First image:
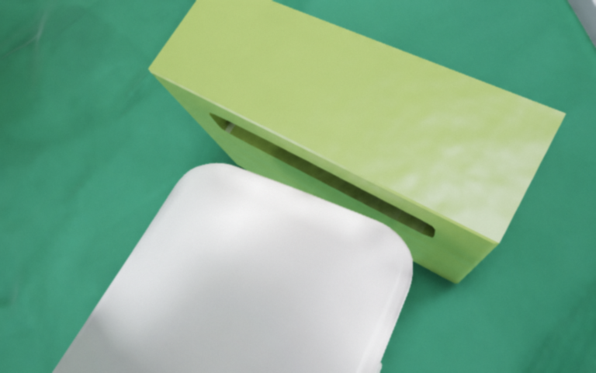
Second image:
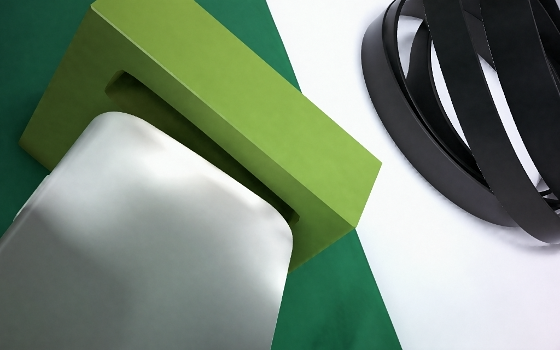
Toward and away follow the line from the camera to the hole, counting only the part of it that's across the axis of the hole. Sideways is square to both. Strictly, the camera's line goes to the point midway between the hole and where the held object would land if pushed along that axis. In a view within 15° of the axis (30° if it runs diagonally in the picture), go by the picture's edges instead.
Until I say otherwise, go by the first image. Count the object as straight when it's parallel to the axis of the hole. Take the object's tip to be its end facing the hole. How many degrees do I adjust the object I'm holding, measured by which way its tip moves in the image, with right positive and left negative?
3°

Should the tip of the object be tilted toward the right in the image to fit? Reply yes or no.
yes

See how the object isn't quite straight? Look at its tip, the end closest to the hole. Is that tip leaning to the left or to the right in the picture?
Left

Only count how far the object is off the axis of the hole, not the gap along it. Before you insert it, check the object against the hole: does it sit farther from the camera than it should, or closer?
Closer

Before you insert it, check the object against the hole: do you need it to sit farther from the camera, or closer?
Farther

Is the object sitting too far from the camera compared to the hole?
No

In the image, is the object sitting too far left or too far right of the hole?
Right

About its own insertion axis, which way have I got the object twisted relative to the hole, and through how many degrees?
Counterclockwise, through 2 degrees.

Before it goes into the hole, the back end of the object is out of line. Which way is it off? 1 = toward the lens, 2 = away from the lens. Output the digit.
1
